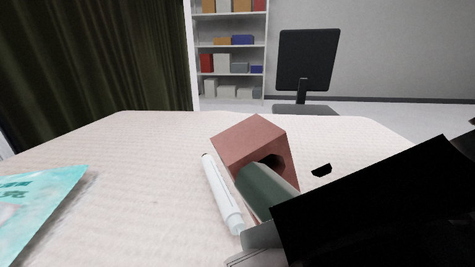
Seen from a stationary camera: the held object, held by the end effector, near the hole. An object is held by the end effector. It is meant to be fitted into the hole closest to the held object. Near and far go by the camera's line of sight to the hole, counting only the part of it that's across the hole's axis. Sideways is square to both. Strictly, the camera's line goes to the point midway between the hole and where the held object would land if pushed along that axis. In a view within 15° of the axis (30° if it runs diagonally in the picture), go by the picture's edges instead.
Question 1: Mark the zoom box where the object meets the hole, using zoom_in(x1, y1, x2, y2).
zoom_in(160, 100, 310, 250)
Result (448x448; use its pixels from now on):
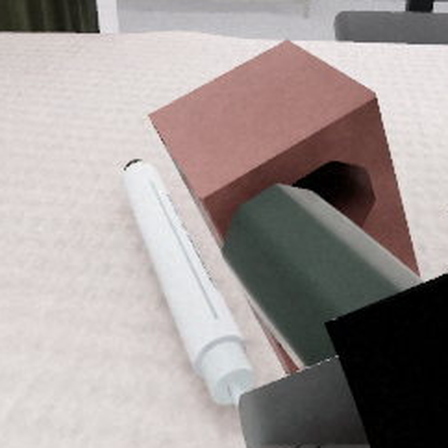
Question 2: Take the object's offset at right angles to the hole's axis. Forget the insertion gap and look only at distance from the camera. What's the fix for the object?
Move it away from the camera.
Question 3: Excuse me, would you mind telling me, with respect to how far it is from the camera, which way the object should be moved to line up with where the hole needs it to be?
Farther from the camera
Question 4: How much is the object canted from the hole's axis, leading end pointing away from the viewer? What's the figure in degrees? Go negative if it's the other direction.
+8
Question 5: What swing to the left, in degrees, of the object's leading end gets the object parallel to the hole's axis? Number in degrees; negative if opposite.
-5
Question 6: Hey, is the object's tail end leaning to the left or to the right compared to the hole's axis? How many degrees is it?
5° right
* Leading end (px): [276, 238]
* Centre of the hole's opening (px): [325, 212]
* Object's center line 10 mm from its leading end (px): [314, 277]
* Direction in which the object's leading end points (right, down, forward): [-0.37, -0.23, 0.90]
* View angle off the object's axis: 39°
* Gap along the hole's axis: 2 mm
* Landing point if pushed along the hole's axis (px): [267, 227]
